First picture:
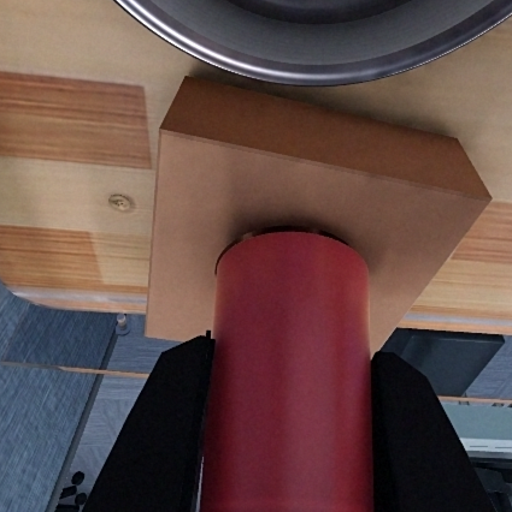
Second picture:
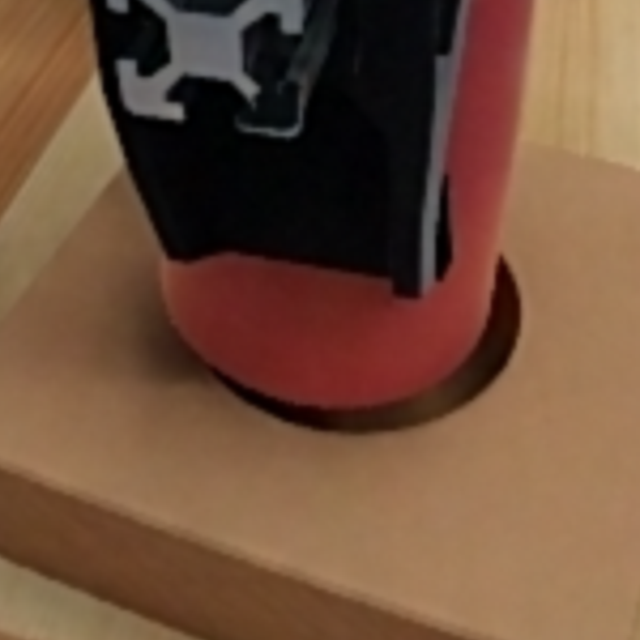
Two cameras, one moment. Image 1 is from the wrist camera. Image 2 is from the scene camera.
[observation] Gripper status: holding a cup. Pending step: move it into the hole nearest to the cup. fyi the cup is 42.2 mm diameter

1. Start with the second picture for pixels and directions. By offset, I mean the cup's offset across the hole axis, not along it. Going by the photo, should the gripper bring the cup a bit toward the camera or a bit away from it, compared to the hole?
A bit toward the camera, 1.4 mm.

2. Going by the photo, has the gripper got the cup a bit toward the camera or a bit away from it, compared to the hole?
A bit away from the camera, 1.4 mm.

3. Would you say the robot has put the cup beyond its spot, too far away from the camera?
Yes

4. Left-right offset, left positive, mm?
3.6 mm

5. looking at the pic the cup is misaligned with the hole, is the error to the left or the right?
to the left

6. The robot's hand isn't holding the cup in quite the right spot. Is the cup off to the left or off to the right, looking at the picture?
It's off to the left.

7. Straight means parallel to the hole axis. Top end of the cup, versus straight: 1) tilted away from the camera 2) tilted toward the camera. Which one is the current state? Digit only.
2

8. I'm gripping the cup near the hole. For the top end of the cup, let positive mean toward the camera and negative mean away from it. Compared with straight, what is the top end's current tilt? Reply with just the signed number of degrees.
2

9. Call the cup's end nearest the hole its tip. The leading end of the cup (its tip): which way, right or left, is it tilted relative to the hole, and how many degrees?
Left, 6°
